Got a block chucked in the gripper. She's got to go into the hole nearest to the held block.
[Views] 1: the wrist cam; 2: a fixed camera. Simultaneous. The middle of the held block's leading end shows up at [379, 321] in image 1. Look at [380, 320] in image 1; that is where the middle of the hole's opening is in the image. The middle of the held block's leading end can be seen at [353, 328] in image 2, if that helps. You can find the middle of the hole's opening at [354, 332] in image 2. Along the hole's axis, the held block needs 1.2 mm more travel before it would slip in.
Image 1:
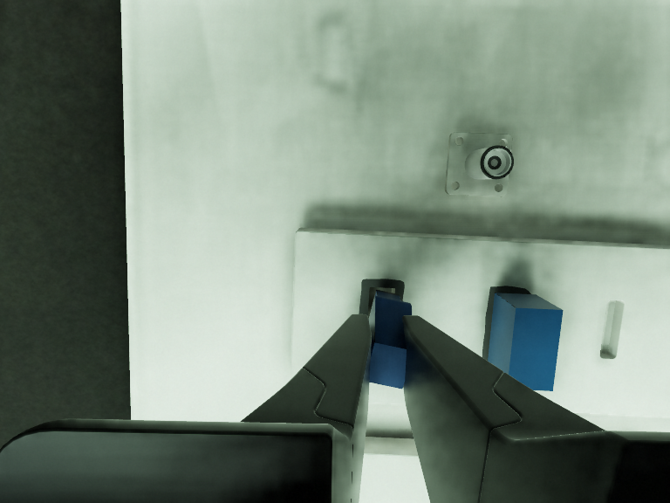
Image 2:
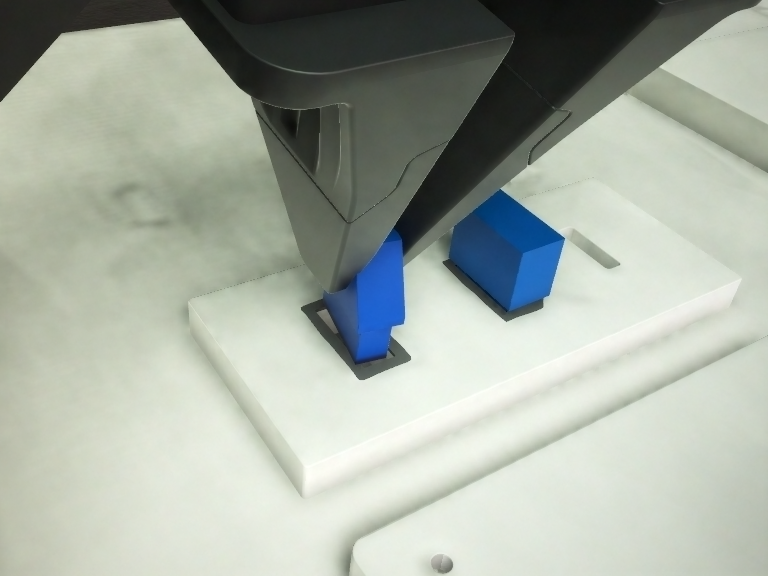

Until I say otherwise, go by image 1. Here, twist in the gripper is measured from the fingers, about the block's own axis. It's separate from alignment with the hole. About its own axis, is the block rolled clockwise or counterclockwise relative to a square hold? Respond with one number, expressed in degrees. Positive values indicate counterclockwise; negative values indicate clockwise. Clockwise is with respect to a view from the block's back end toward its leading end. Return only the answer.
-12
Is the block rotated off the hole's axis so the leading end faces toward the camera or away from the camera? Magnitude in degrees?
toward, 4°
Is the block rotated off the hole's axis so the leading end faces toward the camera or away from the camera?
toward
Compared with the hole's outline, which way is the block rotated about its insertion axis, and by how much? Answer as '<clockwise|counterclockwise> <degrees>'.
clockwise 9
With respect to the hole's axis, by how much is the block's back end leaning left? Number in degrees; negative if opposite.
+2
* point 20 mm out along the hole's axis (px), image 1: [388, 346]
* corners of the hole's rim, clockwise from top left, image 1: [369, 286], [396, 288], [391, 353], [365, 352]
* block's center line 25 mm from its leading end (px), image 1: [388, 364]
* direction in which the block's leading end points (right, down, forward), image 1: [0.02, -0.23, 0.97]
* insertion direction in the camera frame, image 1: [0.01, -0.15, 0.99]
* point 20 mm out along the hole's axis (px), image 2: [361, 251]
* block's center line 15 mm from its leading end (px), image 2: [361, 272]
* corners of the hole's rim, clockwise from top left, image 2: [313, 310], [345, 299], [396, 356], [363, 368]
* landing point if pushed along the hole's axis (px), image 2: [353, 333]
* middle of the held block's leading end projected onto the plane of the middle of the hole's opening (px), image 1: [379, 320]
